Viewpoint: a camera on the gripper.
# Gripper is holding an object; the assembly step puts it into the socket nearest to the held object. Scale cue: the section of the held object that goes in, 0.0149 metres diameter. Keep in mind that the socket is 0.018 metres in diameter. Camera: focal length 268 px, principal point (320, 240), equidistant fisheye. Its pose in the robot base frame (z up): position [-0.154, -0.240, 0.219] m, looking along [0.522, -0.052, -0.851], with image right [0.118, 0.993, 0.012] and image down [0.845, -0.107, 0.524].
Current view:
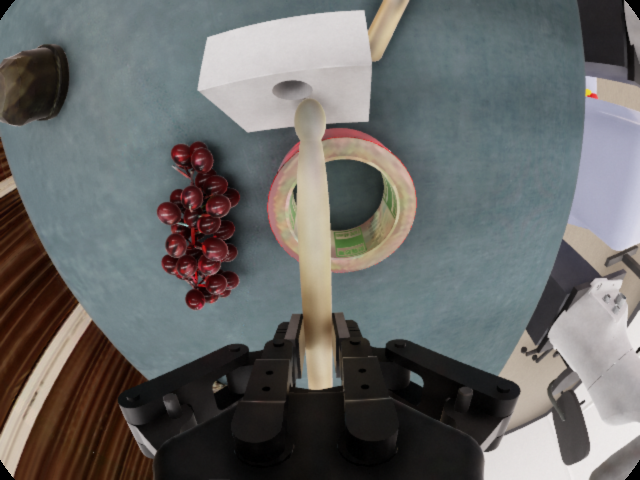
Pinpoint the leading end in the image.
(309, 98)

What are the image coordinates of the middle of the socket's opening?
(292, 90)

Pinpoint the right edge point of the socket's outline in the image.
(312, 90)

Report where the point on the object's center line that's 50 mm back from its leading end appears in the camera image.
(312, 201)

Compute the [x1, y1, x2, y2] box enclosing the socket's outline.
[272, 80, 312, 99]

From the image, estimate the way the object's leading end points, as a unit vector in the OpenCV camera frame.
[-0.03, -0.96, -0.29]

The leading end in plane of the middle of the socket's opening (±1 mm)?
yes

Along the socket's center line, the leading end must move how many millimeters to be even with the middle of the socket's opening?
0.4 mm

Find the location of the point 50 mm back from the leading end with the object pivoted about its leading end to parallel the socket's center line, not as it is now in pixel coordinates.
(311, 202)

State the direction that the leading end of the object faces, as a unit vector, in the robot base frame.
[-0.96, 0.09, -0.26]

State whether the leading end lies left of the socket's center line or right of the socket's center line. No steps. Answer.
right

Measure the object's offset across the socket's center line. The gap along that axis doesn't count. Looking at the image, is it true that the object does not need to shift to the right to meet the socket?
Yes

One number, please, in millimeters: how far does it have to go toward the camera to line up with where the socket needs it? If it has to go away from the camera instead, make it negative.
+6.9 mm

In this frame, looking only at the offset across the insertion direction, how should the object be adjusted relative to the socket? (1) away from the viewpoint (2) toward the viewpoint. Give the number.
2

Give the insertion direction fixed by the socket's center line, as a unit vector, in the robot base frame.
[-0.86, 0.09, -0.50]

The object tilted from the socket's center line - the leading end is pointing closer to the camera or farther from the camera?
closer

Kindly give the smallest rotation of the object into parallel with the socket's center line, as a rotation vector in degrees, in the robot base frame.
[-1, -15, 0]

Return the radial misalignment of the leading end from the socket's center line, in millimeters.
10.4 mm
